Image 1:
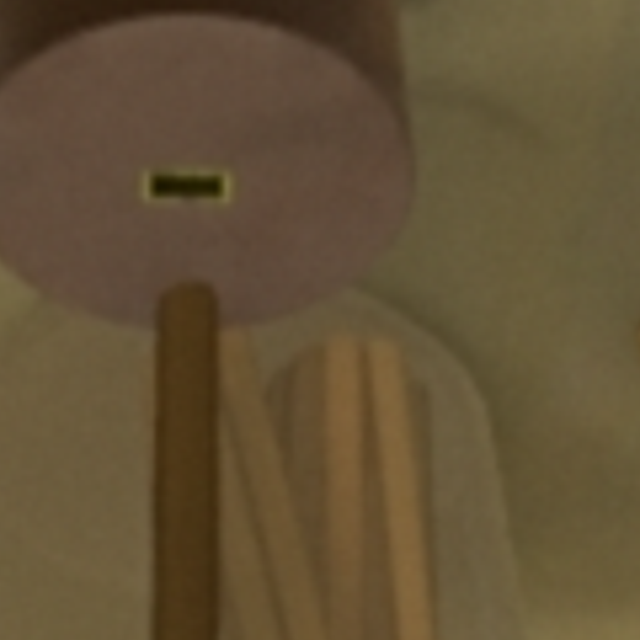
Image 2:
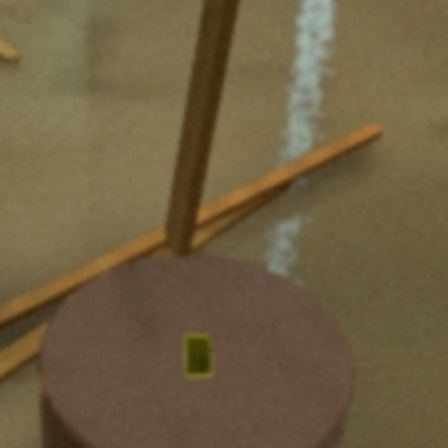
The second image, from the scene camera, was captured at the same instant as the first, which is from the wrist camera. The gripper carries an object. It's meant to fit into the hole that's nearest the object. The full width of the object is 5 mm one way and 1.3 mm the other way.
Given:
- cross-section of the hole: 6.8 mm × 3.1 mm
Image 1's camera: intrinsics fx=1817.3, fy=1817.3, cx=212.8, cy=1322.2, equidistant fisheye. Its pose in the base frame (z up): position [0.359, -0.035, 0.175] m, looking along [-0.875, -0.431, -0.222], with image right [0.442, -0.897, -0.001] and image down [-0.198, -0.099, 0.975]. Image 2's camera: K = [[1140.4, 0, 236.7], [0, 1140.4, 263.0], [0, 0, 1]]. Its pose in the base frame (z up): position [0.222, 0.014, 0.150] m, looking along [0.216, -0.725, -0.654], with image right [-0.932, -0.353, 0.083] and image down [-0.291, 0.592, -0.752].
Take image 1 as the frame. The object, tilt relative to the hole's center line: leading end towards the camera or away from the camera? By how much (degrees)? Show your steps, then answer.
If it were straight, the object would be seen about 44° from end-on
It's seen about 50° from end-on
Its rear end leans 50 - 44 = 6° away from the camera, so its leading end points towards the camera
Answer: Towards, 6 degrees

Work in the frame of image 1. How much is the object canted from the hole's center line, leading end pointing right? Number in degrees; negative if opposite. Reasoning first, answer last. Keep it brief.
Leading end at x=189, y=285
30 mm back along its center line: x=186, y=582
If it were straight, that would be at x=185, y=563
The difference has a component of 0.9 px right
At about 13.42 px/mm, that's 0.9 / 13.42 = 0.1 mm
Its rear end leans asin(0.1 / 30) = 0° that way
Answer: 0

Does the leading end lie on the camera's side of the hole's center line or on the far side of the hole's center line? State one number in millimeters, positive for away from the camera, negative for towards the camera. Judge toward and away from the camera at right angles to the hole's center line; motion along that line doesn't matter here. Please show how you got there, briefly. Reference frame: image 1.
Image 1: leading end at x=189, y=285, hole at x=187, y=185
Image 2: leading end at x=175, y=251, hole at x=198, y=354
Let g be the gap along the axis, d the offset away from image 1's camera, and s the offset to the right in image 1
s ≈ 0.3 mm
In image 1 it looks 8.6 mm out along the axis: 0.66 g + 0.75 d = 8.6
In image 2 it looks -3.7 mm across the axis (right is positive): 0.99 d - 0.11 s = -3.7
Solving: g = 17.2 mm, d = -3.7 mm
Answer: -3.7

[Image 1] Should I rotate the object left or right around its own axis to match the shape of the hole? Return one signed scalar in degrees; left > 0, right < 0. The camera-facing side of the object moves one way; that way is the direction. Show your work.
Across its leading end, its midline runs from x=162, y=291 to x=215, y=279
Matched to the hole, that would run from x=160, y=284 to x=217, y=286
So it's rolled about 21° left
Answer: -21
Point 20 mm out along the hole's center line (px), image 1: x=185, y=337
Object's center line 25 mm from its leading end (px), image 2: x=208, y=70
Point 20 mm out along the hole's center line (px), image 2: x=208, y=235
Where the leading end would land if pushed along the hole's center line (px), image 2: x=169, y=353
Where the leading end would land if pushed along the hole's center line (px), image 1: x=190, y=156

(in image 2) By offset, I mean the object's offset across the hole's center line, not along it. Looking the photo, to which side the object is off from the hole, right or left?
Left

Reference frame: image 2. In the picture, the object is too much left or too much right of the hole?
Too much left
